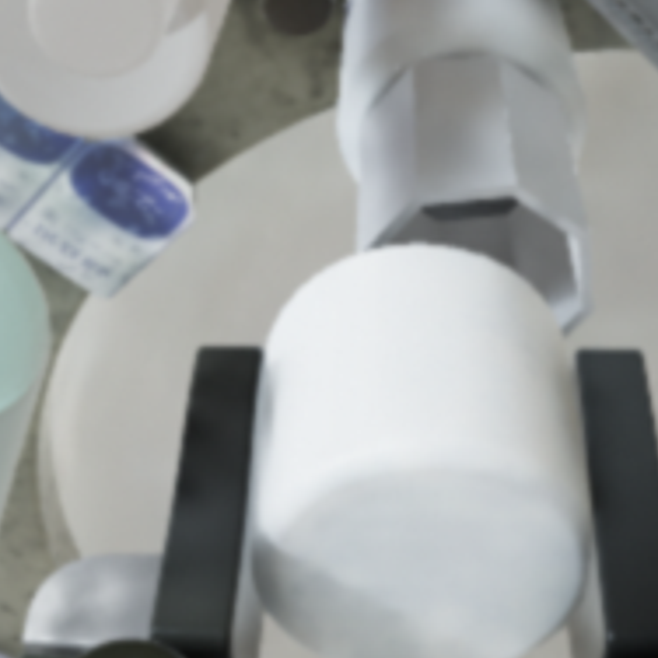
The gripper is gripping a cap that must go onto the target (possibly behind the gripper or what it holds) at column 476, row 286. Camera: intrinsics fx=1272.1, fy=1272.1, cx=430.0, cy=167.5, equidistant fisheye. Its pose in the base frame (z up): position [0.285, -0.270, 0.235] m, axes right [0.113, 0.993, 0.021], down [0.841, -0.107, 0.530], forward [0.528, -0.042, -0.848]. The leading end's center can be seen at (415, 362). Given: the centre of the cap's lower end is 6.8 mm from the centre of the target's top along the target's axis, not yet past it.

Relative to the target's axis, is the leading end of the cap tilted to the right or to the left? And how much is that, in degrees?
Left, 1 degree

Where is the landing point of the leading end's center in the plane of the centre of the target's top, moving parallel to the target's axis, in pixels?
(415, 325)

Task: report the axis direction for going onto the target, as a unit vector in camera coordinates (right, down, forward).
[-0.02, -0.53, 0.85]

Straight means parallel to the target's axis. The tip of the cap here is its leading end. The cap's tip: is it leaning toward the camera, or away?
away

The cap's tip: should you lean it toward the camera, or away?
toward

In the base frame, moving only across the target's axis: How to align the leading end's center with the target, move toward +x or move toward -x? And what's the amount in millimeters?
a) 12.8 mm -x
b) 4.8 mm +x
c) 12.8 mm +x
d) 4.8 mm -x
d

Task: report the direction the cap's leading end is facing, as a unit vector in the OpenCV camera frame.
[-0.03, -0.48, 0.88]

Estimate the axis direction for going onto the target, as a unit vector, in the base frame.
[0.00, 0.00, -1.00]

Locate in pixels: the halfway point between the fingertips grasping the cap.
(422, 404)

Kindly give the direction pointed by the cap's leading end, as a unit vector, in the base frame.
[0.06, -0.01, -1.00]

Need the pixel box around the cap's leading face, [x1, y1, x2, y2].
[268, 238, 563, 471]

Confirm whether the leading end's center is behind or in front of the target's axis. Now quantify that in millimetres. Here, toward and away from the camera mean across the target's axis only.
Behind, 5.3 mm

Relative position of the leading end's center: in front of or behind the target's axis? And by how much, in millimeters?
Behind, 5.3 mm

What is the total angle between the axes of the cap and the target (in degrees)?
3 degrees
